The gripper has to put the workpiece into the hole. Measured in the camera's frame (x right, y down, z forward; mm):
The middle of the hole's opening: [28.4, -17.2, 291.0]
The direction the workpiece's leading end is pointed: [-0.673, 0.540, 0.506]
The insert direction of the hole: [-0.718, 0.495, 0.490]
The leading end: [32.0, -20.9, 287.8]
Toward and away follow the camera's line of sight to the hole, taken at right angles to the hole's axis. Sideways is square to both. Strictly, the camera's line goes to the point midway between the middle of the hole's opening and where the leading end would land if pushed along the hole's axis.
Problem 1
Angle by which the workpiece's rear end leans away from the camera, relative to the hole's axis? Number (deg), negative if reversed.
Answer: -1

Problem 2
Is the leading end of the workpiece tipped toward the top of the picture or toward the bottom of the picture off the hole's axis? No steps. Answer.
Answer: down

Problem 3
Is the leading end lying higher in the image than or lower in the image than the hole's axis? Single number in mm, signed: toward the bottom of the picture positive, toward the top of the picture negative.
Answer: -1
